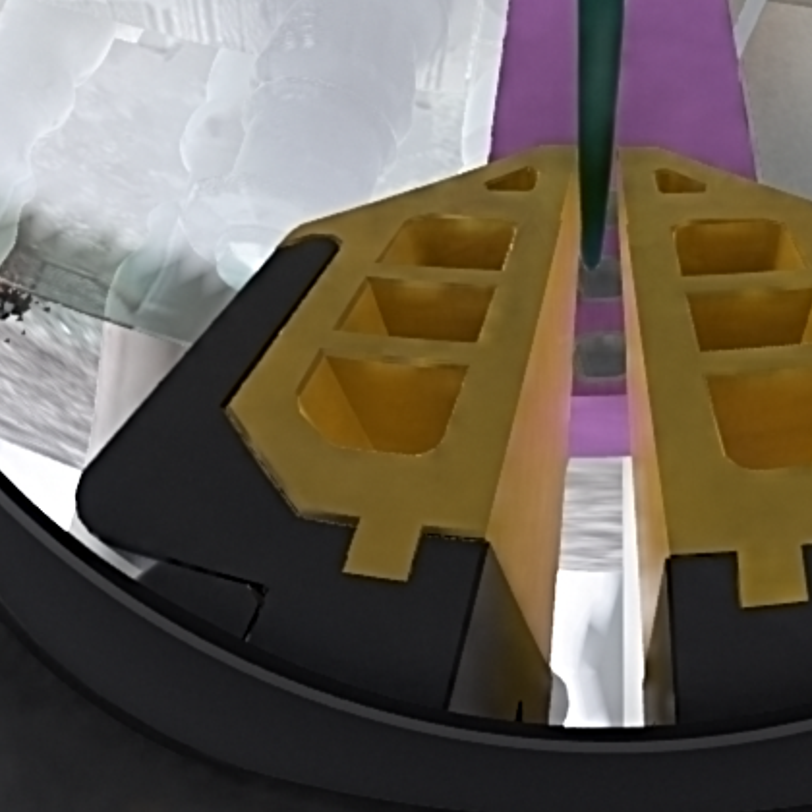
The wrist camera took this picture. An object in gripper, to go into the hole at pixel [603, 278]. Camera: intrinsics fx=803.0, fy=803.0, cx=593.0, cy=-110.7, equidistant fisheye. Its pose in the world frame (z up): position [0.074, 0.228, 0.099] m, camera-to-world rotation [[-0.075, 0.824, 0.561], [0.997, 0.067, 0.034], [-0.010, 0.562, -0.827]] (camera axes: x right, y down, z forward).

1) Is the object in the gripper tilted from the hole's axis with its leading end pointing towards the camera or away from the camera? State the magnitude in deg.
Towards, 3°
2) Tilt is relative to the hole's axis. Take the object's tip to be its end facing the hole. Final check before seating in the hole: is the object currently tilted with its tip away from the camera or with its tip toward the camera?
It is tilted with its tip 3° toward the camera.
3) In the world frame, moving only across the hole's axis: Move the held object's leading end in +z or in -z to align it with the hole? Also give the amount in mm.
-z, 7 mm
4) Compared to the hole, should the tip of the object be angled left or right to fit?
Right.
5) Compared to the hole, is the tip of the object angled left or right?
Left.
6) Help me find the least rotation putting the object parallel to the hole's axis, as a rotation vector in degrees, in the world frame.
[-1, 4, 7]
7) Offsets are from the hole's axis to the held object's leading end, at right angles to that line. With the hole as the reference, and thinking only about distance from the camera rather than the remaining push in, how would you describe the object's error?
Closer to the camera than the target
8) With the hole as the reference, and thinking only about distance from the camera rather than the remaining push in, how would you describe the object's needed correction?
Further from the camera
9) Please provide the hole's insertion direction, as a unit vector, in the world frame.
[0.98, 0.18, 0.00]
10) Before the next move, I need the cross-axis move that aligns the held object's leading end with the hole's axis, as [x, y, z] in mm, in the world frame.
[0.0, 0.3, -6.6]
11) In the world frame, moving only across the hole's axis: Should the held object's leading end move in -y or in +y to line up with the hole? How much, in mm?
0 mm
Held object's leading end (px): [590, 266]
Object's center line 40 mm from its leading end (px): [599, 63]
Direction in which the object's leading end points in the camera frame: [-0.03, 0.86, 0.50]
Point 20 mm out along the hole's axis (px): [590, 213]
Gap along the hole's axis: 16 mm
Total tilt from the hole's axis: 8°
